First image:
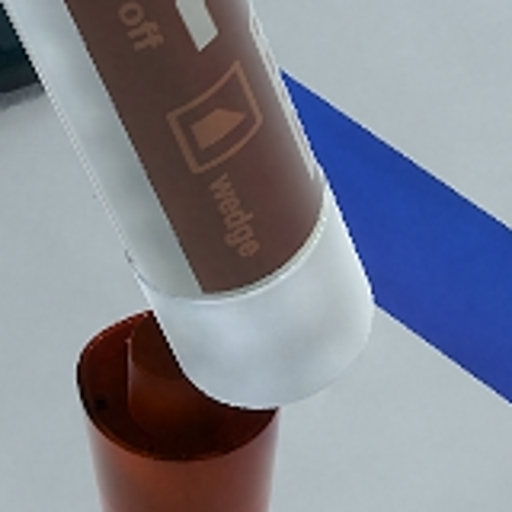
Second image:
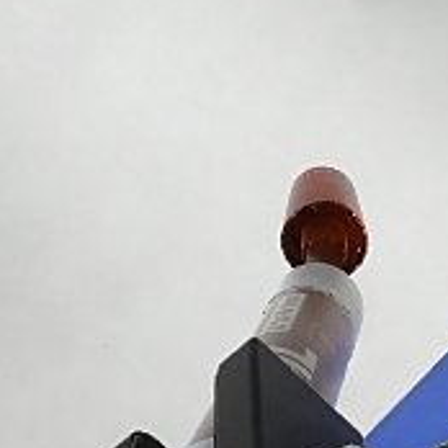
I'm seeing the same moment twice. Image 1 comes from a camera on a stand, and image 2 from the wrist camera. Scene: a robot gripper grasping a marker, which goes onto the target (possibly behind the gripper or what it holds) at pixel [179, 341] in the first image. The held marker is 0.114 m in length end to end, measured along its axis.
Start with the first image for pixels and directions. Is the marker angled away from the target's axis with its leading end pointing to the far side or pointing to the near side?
far side

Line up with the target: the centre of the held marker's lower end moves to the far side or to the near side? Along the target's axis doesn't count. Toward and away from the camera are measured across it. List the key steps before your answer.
The first image: leading end at (273, 323), target at (179, 341)
The second image: leading end at (319, 305), target at (324, 255)
Let g be the gap along the axis, d the offset away from the first image's camera, and s the offset to the right in the first image
s ≈ 8.2 mm
In the first image it looks 1.4 mm out along the axis: 0.65 g + 0.76 d - 0.02 s = 1.4
In the second image it looks -1.2 mm across the axis (right is positive): 0.99 d + 0.13 s = -1.2
Solving: g = 5.1 mm, d = -2.3 mm
Answer: far side

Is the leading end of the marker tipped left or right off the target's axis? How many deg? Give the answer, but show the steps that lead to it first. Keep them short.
Leading end at (273, 323)
30 mm back along its center line: (180, 116)
If it were straight, that would be at (273, 77)
The difference has a component of 93.8 px left
At about 12.57 px/mm, that's 93.8 / 12.57 = 7.5 mm
Its tail end leans asin(7.5 / 30) = 14° that way, so its leading end points right
Answer: 14 degrees right
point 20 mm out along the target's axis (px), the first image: (174, 187)
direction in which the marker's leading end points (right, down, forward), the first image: [0.33, 0.60, 0.73]
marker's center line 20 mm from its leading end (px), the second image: (304, 339)
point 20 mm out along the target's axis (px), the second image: (325, 308)
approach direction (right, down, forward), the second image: [0.15, -0.26, 0.95]
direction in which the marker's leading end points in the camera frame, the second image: [0.29, -0.03, 0.96]
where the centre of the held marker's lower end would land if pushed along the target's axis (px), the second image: (319, 292)
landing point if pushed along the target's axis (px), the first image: (273, 361)
